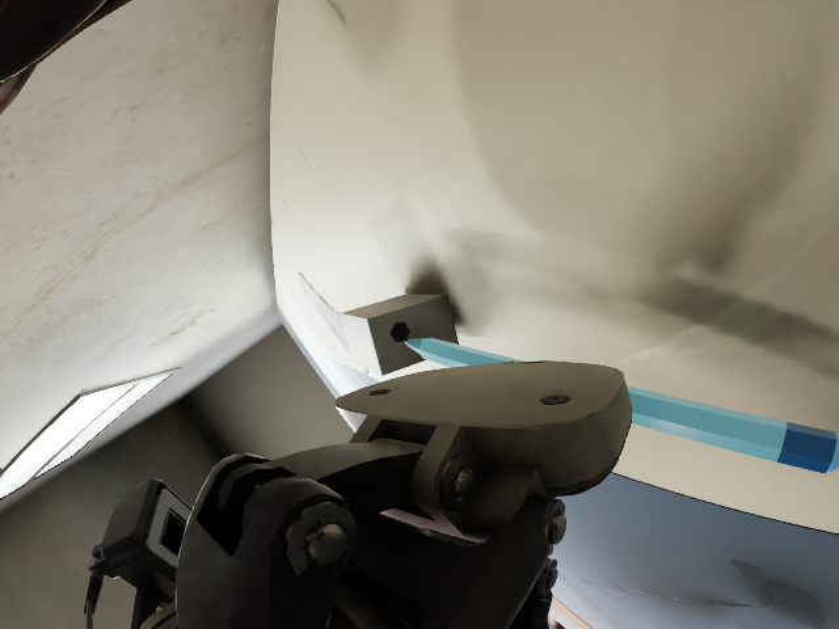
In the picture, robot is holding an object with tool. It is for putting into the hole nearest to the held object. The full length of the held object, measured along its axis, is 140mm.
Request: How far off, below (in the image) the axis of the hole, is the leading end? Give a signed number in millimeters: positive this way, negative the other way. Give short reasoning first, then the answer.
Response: Leading end at (404, 341), hole at (400, 332)
Gap along the axis ≈ 11.4 mm
Pushed straight in, it lands at (394, 338)
Its miss has a component of 7.4 px down in the image
Scale that way ≈ 2.41 px/mm
Offset = 7.4 / 2.41 = 3.1 mm
Answer: 3.1
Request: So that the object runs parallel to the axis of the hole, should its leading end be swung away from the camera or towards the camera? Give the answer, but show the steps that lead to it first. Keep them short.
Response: If it were straight, the object would be seen about 23° from end-on
It's seen about 36° from end-on
Its tail end leans 36 - 23 = 13° away from the camera, so its leading end points towards the camera
Answer: Away
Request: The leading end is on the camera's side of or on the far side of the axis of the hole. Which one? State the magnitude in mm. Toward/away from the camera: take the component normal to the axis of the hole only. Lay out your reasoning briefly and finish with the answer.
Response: Leading end at (404, 341), hole at (400, 332)
Gap along the axis ≈ 11.4 mm
Pushed straight in, it lands at (394, 338)
Its miss has a component of 4.1 px towards the camera
Scale that way ≈ 2.24 px/mm
Offset = 4.1 / 2.24 = 1.8 mm
Answer: Camera's side, 1.8 mm
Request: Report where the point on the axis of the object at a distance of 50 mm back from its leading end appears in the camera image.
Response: (502, 369)
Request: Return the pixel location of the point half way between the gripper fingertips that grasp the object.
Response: (533, 365)
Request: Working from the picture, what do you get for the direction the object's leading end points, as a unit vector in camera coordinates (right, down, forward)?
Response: [-0.59, -0.11, 0.80]
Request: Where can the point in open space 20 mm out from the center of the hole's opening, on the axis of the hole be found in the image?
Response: (420, 337)
